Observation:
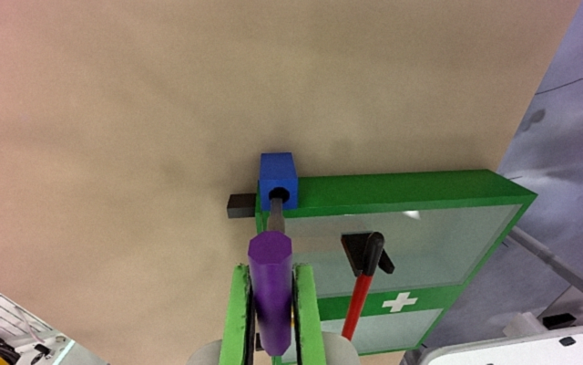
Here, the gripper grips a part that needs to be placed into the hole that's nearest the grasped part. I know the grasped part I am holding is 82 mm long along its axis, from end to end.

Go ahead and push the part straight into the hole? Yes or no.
No. Tilt the part's tail end 3° right, pivoting on its leading end. Shift the part 2 mm right and 3 mm closer to the camera. Then guide it straight in.
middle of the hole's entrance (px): [279, 195]
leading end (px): [276, 200]
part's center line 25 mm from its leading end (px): [276, 223]
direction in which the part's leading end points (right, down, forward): [-0.05, -0.51, 0.86]
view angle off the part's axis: 36°
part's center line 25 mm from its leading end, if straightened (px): [278, 224]
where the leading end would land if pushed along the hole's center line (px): [276, 198]
